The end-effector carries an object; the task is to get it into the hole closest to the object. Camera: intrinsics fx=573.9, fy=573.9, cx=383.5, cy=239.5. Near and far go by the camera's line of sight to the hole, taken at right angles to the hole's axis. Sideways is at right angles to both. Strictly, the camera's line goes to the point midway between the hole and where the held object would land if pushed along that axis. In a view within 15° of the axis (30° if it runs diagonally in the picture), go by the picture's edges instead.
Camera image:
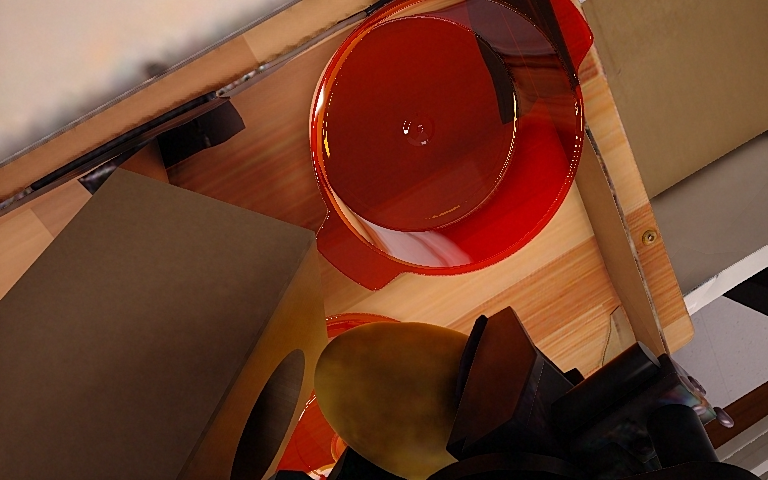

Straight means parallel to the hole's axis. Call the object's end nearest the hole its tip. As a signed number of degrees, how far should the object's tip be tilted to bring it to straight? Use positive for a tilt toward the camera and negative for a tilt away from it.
+3°
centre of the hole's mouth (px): (270, 423)
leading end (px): (319, 362)
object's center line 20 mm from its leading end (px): (401, 391)
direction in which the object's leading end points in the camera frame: [-0.94, -0.27, 0.22]
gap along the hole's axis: 5 mm
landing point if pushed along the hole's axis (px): (297, 354)
